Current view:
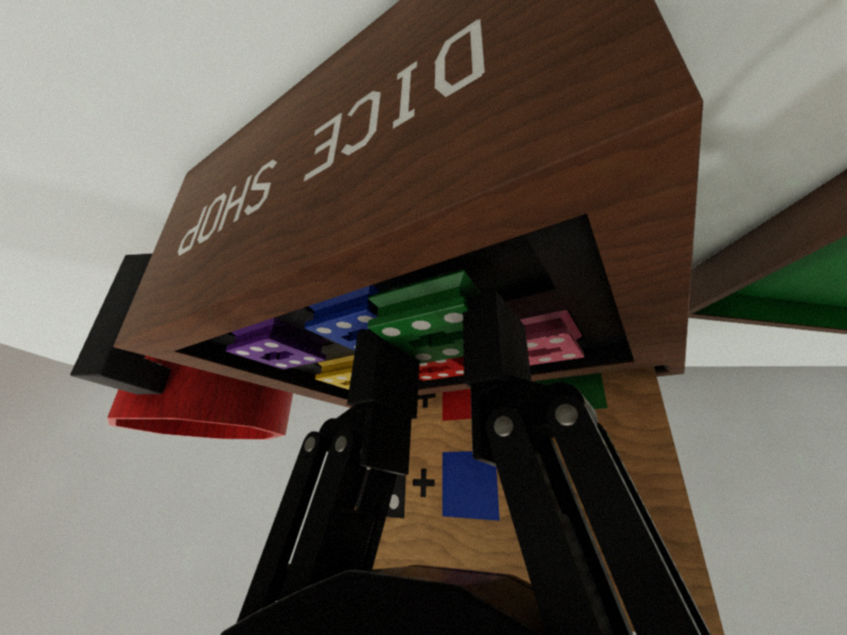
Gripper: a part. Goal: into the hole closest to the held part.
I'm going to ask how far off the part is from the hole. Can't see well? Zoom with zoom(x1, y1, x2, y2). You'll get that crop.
zoom(240, 80, 680, 520)
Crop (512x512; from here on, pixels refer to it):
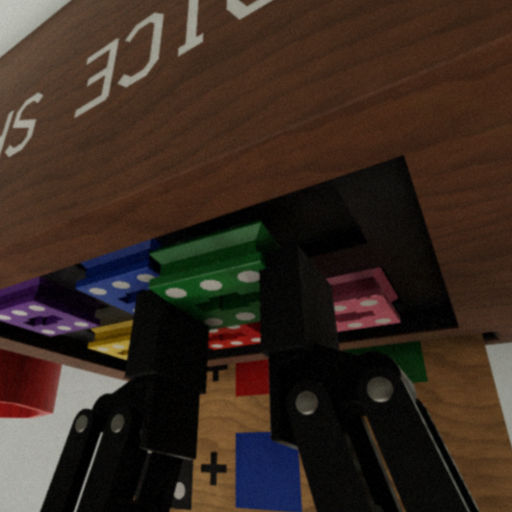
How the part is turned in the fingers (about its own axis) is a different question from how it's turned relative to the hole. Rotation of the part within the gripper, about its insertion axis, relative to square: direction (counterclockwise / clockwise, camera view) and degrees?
clockwise, 5°
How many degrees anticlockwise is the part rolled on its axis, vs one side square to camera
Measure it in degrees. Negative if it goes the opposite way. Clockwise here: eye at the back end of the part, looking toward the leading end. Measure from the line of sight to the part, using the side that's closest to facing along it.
+27
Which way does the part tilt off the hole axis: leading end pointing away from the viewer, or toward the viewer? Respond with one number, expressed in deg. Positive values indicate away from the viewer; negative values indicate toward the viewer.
+4
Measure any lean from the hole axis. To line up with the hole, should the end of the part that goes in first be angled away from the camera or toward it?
toward
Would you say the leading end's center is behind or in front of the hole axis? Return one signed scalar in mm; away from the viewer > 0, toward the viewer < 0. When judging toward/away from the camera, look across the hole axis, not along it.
+2.8
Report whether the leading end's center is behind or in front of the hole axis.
behind
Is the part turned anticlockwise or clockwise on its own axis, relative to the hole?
clockwise
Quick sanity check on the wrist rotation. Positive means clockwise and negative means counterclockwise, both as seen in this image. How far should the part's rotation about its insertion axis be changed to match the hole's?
-4°
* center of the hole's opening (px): (288, 231)
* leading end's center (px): (230, 258)
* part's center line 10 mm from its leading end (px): (229, 297)
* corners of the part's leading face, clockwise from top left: (155, 244), (259, 213), (299, 271), (209, 291)
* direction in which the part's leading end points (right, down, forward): [0.04, -0.87, 0.49]
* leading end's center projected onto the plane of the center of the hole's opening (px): (230, 240)
